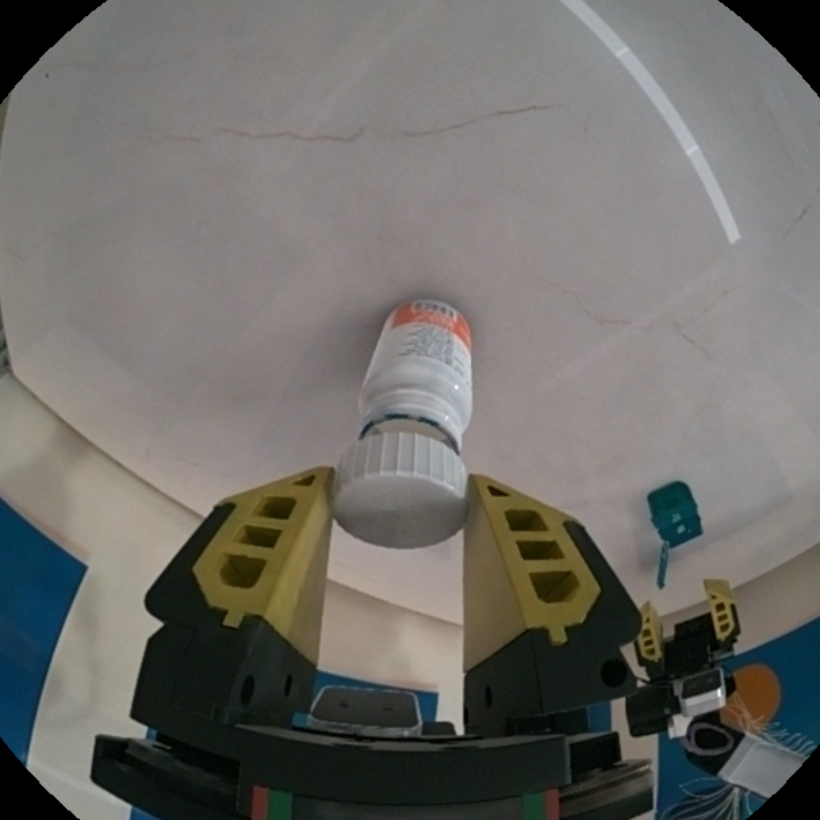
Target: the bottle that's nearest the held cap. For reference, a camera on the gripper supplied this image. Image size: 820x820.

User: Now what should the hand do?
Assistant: Swing the held cap's rear end 4.6° left and 3.9° farther from the camera, pivoting on its leading end. Then slide it straight on.
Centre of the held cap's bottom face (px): (401, 478)
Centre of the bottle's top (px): (407, 452)
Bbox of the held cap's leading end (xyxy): [337, 431, 466, 514]
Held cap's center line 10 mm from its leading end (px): (399, 503)
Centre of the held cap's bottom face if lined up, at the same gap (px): (403, 479)
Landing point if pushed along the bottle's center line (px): (405, 451)
